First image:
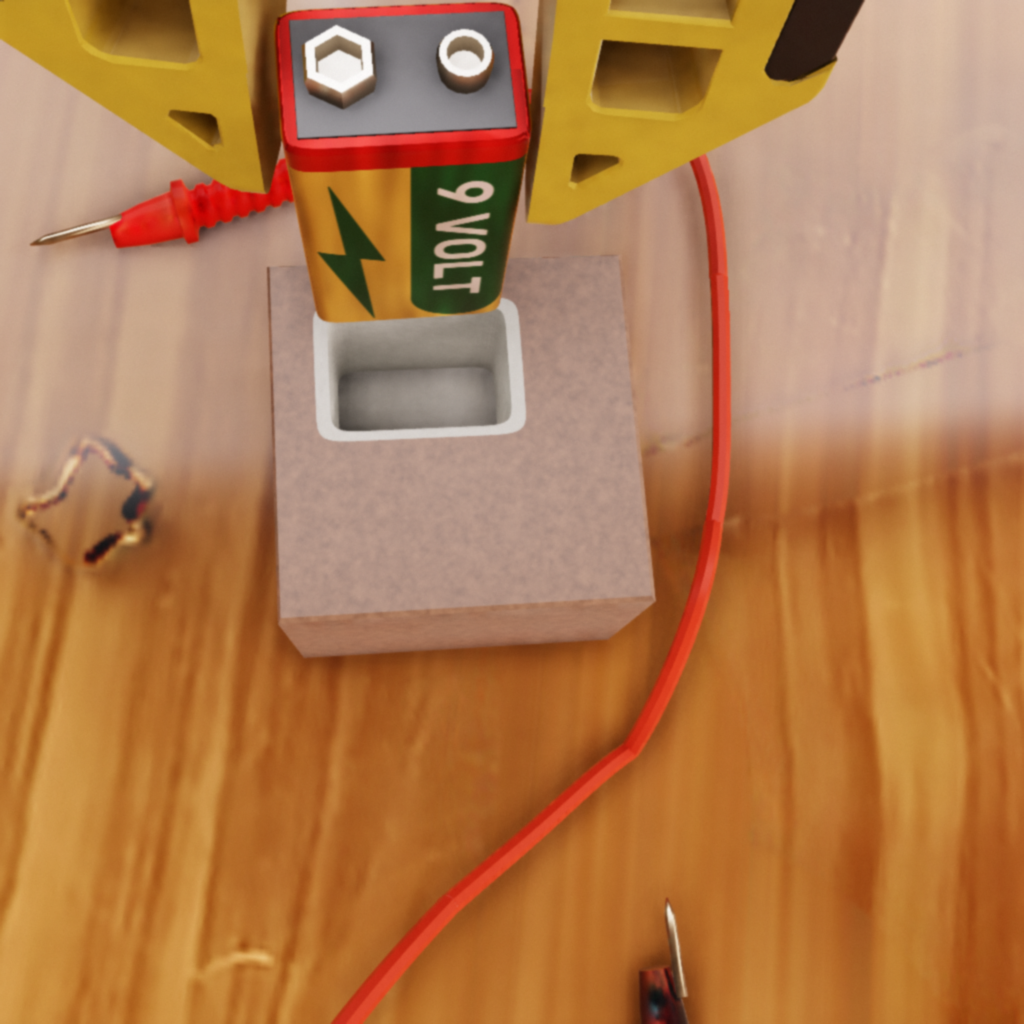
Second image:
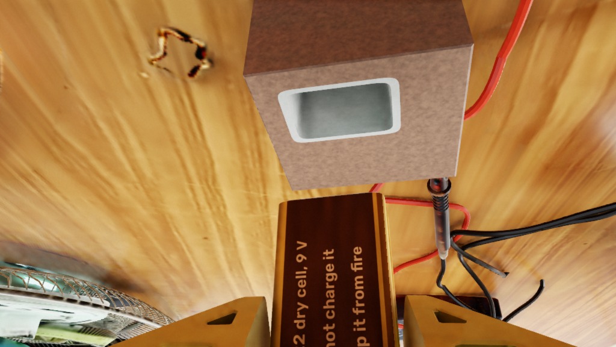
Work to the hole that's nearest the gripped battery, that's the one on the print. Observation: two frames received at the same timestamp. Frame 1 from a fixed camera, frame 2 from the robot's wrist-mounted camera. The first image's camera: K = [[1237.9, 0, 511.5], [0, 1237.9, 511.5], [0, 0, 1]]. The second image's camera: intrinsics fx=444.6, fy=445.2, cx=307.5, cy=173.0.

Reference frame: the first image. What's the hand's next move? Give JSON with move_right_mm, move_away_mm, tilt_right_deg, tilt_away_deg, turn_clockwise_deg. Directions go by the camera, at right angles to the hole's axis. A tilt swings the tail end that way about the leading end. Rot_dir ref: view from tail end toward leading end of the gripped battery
{"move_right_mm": 2.1, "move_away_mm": -2.8, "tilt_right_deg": 0, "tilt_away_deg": 1, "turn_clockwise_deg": 2}

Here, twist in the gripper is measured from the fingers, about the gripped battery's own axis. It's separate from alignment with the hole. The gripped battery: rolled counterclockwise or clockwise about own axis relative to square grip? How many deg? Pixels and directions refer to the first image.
Counterclockwise, 9 degrees
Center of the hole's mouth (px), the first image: [419, 368]
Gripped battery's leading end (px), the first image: [405, 264]
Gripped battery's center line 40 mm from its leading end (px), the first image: [403, 103]
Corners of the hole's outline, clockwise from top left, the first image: [326, 312], [504, 305], [513, 424], [331, 432]
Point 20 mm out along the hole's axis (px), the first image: [420, 320]
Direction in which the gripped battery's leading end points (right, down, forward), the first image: [-0.08, 0.21, 0.97]
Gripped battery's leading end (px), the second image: [334, 210]
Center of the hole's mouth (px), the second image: [341, 113]
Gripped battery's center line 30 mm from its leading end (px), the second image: [337, 342]
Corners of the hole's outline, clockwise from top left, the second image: [284, 94], [390, 81], [393, 129], [299, 140]
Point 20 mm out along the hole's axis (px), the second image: [343, 171]
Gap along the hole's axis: 33.3 mm
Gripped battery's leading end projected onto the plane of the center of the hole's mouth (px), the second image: [333, 107]
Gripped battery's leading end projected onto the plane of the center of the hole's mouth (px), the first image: [406, 351]
